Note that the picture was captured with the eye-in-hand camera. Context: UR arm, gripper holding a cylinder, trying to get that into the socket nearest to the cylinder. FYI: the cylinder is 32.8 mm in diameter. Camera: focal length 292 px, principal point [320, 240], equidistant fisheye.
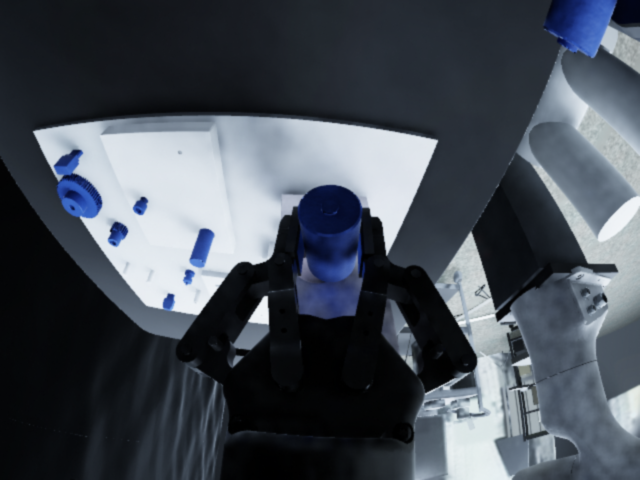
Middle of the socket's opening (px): [316, 262]
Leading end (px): [331, 260]
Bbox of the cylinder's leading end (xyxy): [307, 239, 355, 282]
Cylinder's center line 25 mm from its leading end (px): [330, 242]
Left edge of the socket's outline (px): [292, 257]
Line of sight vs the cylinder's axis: 26 degrees
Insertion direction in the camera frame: [-0.09, 0.62, 0.78]
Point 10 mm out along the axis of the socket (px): [317, 254]
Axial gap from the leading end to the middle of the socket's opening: 5.5 mm
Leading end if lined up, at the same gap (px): [316, 257]
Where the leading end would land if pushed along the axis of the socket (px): [330, 264]
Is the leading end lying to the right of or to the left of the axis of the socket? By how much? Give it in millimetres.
Right, 10.1 mm
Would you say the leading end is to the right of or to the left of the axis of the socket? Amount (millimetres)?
Right, 10.1 mm
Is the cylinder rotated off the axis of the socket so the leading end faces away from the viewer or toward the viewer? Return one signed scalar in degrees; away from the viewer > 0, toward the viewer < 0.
10
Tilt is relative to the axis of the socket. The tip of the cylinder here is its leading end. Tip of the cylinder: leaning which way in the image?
Right
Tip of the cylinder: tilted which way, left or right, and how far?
7° to the right
